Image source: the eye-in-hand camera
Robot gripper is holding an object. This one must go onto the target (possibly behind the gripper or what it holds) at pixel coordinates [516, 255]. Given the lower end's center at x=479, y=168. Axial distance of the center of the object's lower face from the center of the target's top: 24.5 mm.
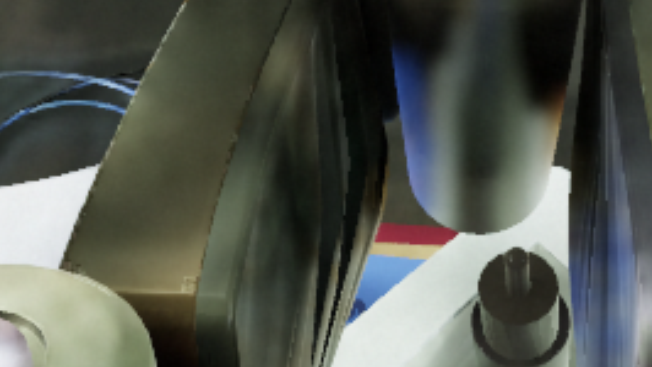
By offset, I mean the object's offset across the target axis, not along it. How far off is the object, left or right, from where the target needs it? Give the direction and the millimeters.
3.7 mm left

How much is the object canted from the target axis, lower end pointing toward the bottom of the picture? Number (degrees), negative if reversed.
1

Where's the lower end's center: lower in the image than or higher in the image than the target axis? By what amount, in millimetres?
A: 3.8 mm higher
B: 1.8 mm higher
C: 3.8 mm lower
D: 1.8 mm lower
B

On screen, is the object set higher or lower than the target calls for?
higher
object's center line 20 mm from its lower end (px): x=480, y=77
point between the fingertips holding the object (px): x=485, y=64
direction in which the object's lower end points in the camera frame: [0.03, 0.37, 0.93]
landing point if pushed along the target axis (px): x=481, y=239
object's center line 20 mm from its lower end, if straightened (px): x=476, y=82
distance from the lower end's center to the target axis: 4.2 mm
